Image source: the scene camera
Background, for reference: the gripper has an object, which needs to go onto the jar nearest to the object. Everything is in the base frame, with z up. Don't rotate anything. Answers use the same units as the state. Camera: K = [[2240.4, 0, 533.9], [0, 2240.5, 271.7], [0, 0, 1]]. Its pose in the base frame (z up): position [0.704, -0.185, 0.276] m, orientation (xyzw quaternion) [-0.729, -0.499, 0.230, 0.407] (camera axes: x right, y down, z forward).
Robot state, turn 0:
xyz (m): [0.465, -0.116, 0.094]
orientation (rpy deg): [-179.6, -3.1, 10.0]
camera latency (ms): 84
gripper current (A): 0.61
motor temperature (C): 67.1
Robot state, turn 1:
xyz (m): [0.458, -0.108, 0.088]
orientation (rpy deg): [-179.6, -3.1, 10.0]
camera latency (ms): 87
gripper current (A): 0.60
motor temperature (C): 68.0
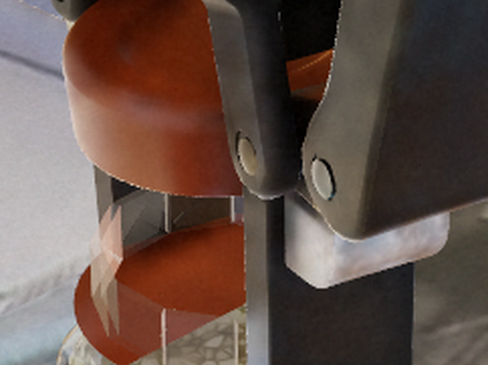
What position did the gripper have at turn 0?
[0.465, -0.116, 0.094]
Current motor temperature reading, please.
68.0 C
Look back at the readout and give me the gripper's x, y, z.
[0.458, -0.108, 0.088]
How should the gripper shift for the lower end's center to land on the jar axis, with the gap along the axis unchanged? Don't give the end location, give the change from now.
[0.001, -0.002, 0.000]
